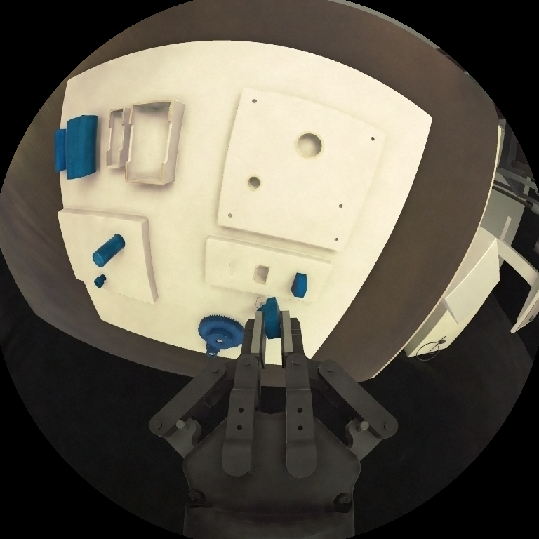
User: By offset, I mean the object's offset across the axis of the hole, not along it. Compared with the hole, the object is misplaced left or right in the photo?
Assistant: Right
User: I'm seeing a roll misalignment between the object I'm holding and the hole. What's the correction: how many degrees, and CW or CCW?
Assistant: 28° CW
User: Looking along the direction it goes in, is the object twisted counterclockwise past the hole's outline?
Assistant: Yes.
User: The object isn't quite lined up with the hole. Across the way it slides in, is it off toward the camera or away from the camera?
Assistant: away
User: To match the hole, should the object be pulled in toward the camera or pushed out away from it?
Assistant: Pulled in
